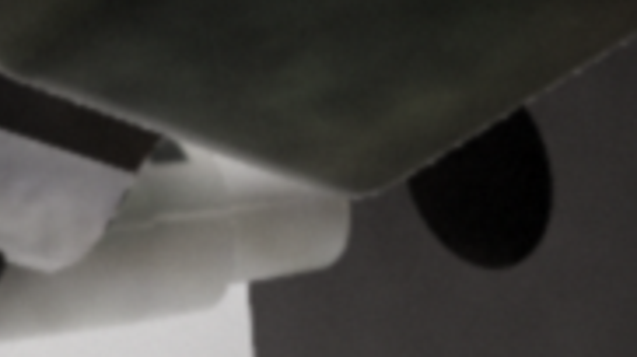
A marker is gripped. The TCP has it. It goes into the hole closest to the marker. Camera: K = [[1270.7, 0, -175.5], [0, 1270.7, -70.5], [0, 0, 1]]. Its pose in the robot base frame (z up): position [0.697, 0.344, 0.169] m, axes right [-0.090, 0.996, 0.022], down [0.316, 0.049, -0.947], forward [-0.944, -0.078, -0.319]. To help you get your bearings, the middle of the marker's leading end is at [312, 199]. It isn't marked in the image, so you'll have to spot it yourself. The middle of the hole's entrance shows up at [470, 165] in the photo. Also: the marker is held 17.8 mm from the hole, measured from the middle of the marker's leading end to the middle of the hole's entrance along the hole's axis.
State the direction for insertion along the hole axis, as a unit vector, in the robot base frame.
[-0.35, 0.94, 0.00]
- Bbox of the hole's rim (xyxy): [400, 65, 552, 269]
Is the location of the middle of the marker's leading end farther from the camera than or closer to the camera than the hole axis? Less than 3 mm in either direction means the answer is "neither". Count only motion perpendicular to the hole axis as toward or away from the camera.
neither
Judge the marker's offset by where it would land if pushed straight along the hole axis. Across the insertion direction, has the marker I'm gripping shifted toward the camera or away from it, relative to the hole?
It has shifted away from the camera.
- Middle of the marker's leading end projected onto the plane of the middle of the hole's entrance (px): [463, 179]
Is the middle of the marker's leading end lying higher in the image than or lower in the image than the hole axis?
Lower
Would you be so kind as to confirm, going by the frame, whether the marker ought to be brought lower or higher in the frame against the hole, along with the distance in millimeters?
Higher, 1.2 mm
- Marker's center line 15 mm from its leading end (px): [176, 216]
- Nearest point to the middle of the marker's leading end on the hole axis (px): [318, 185]
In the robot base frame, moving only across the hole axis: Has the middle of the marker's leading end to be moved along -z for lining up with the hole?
No
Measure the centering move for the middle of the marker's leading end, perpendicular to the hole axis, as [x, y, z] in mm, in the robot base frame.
[0.5, 0.2, 1.9]
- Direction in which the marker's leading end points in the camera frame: [0.97, -0.05, 0.24]
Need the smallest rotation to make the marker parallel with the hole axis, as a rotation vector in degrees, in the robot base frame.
[0, 0, 1]
